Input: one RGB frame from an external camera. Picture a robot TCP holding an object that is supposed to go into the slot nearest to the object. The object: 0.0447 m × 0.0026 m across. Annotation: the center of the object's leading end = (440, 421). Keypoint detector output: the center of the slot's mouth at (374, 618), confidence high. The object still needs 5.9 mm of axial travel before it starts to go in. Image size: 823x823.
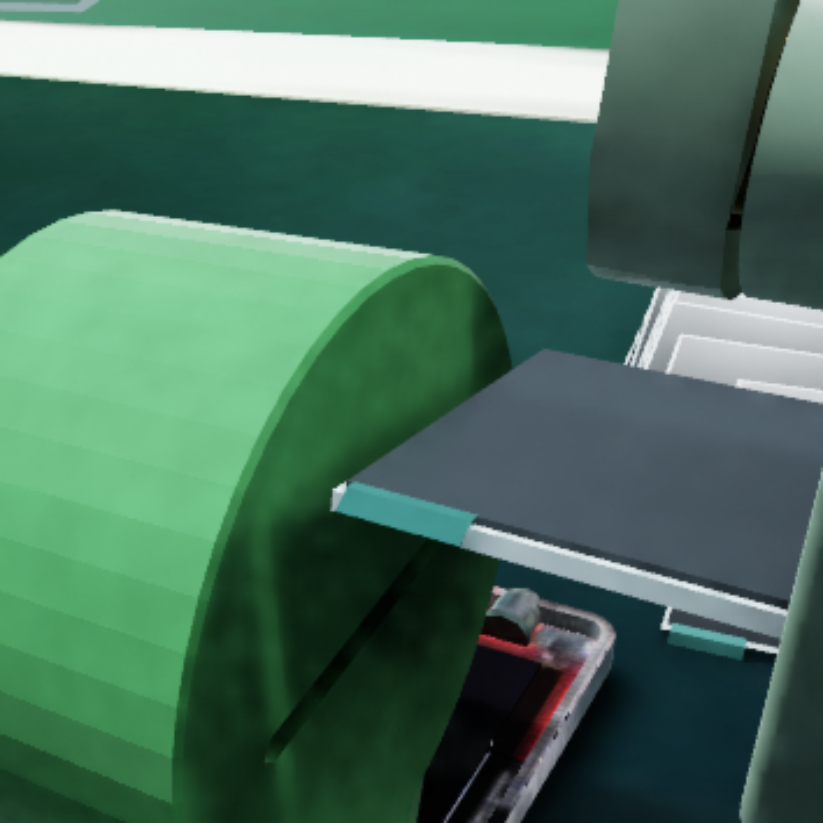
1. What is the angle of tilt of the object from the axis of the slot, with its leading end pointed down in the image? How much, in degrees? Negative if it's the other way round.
-1

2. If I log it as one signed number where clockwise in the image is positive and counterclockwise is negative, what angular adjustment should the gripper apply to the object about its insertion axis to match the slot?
-14°

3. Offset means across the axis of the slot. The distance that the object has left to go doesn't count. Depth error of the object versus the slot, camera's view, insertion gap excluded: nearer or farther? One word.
nearer

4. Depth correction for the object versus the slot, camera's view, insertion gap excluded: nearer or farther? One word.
farther

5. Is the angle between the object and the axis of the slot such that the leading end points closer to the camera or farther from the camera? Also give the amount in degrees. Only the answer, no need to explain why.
0°

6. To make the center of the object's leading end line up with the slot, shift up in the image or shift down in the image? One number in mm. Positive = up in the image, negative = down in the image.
-20.1

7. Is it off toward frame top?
Yes

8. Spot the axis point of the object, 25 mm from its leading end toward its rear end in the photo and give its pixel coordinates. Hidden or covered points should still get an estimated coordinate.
(717, 484)

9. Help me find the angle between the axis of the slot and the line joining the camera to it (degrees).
68°

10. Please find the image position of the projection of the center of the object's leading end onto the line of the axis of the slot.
(426, 634)

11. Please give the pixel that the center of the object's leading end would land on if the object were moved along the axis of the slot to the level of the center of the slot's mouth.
(381, 409)
